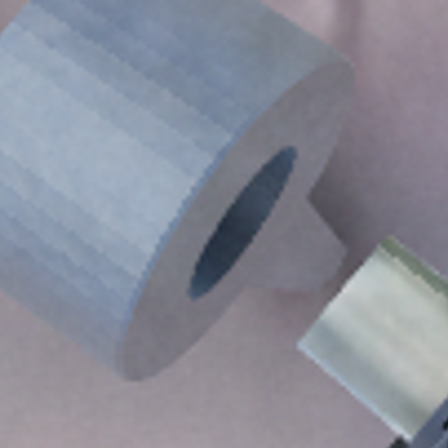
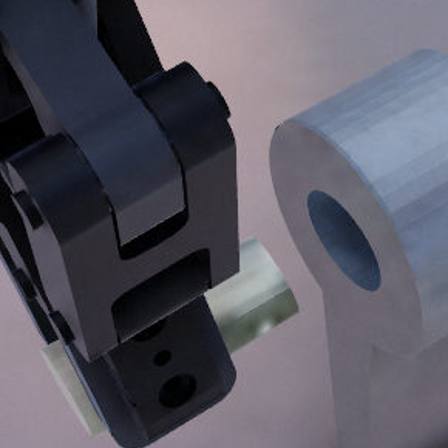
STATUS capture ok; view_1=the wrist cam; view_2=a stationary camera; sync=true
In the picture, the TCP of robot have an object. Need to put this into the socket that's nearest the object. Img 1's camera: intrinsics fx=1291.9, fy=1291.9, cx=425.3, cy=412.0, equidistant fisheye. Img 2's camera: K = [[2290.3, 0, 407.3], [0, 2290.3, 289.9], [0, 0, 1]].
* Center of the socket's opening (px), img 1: (242, 223)
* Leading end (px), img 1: (342, 289)
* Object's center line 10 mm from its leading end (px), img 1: (411, 347)
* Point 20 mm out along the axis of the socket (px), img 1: (385, 322)
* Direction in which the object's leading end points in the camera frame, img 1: [-0.76, -0.64, -0.10]
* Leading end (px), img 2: (274, 274)
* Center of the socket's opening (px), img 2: (343, 240)
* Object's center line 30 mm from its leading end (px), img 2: (115, 365)
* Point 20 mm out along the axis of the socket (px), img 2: (244, 297)
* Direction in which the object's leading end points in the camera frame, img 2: [0.85, -0.49, 0.21]
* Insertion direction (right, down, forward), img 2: [0.80, -0.47, 0.37]
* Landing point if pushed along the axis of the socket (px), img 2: (344, 235)
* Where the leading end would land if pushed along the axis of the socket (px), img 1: (240, 219)
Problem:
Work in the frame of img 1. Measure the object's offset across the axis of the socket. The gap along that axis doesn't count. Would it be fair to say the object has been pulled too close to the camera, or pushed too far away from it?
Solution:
pulled
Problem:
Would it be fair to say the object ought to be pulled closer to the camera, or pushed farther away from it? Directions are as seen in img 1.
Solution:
pushed
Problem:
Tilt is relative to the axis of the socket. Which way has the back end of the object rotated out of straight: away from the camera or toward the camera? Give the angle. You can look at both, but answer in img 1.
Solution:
Away from the camera, 8°
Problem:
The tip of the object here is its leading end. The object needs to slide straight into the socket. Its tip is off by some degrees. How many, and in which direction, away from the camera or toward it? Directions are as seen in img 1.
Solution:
8 degrees, toward the camera.
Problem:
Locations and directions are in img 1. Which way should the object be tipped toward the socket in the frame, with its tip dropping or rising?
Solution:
dropping
